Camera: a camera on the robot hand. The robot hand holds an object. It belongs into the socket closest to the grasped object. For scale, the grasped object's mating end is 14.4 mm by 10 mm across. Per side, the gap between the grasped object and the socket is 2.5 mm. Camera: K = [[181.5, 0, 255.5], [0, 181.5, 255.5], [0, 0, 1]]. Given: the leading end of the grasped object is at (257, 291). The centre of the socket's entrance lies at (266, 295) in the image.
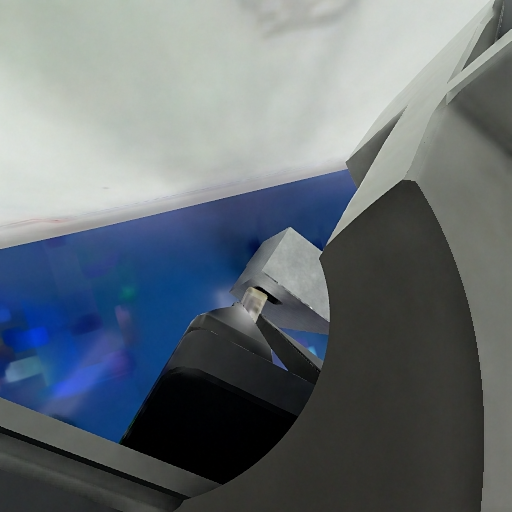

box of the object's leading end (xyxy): [247, 284, 269, 297]
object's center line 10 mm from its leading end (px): (251, 305)
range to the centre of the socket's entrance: 12.4 cm
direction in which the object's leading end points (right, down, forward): [0.42, -0.81, 0.42]
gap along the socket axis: 1 mm
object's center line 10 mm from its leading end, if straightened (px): (249, 304)
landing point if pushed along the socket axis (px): (258, 290)

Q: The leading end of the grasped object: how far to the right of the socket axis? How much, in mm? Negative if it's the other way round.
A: -7

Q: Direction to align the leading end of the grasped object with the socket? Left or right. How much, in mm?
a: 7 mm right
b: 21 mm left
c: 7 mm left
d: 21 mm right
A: a

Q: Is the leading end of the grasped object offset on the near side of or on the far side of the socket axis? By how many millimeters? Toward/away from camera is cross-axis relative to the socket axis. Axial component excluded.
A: Hard to tell from this view: somewhere between 4 mm to the near side and 7 mm to the far side. A closer look or another angle would help.

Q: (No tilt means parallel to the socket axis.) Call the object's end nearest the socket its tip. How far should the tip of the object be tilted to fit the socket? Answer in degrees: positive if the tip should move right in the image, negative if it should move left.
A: +7°

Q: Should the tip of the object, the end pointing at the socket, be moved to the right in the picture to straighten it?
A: Yes
